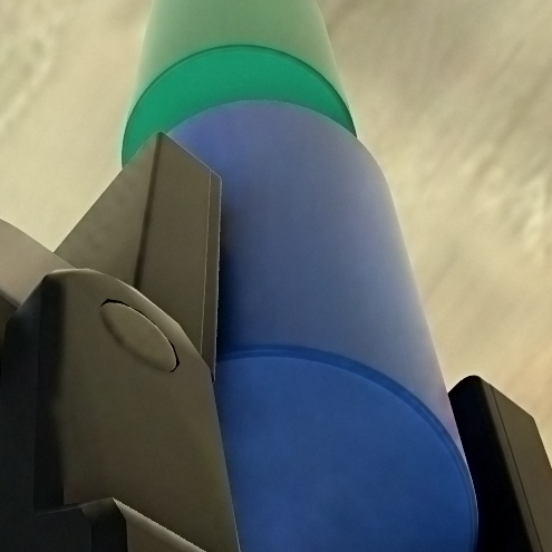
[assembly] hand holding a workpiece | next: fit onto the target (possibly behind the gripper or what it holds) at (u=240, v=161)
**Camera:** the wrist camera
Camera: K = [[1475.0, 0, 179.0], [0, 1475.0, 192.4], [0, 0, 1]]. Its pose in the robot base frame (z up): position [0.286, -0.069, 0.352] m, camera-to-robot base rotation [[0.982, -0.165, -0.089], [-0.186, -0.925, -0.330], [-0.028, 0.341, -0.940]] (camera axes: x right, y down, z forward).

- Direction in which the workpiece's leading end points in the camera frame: [0.04, -0.34, 0.94]
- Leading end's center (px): (258, 229)
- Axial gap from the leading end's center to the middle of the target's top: 24 mm
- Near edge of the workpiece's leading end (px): (252, 98)

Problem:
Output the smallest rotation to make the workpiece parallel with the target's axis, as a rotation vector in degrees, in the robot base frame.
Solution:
[0, 1, 0]
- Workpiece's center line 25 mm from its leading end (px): (261, 327)
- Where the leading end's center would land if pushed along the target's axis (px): (254, 158)
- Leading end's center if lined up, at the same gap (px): (242, 232)

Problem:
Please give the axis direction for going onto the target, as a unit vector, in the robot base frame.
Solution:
[0.00, 0.00, -1.00]

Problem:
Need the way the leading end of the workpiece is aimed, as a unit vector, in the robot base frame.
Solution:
[0.01, 0.00, -1.00]

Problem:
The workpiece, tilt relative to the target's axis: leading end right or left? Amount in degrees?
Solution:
Right, 1 deg

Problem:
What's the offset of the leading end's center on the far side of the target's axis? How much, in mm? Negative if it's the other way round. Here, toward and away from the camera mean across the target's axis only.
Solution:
0

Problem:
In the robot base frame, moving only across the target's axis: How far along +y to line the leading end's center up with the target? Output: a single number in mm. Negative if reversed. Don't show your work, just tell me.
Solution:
0
